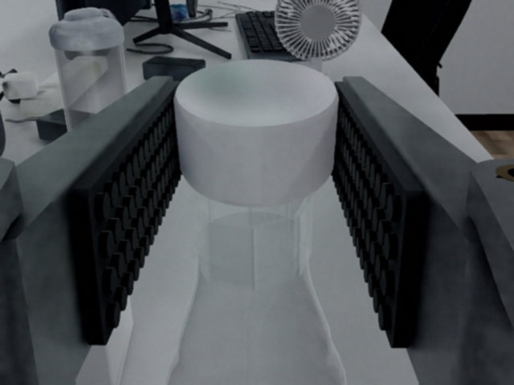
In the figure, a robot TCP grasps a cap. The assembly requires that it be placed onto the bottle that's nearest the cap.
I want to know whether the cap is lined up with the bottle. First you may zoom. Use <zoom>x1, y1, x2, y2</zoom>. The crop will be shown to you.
<zoom>140, 10, 410, 280</zoom>
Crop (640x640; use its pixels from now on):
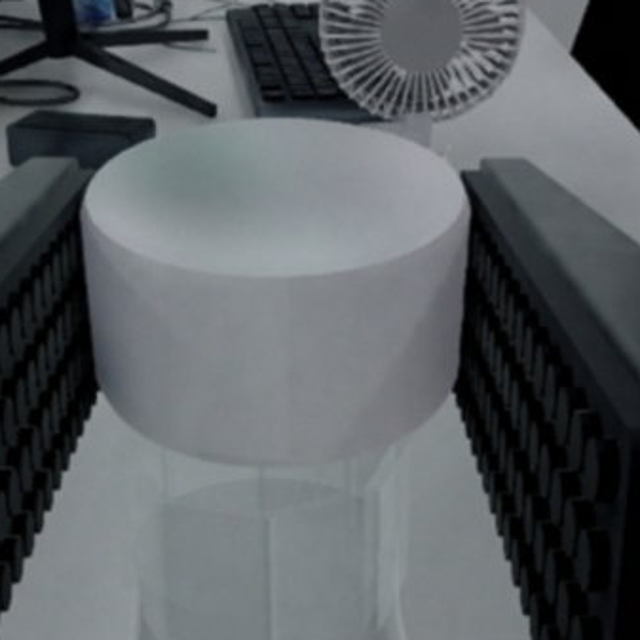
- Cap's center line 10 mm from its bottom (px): (275, 277)
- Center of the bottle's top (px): (260, 443)

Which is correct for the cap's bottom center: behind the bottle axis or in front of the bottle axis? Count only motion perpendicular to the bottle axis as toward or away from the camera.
Behind
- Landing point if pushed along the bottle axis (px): (277, 435)
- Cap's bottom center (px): (276, 373)
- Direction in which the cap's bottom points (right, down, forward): [0.01, 0.83, 0.56]
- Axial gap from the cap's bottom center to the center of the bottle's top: 6.4 mm

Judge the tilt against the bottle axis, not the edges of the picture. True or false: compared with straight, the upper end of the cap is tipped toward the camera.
True
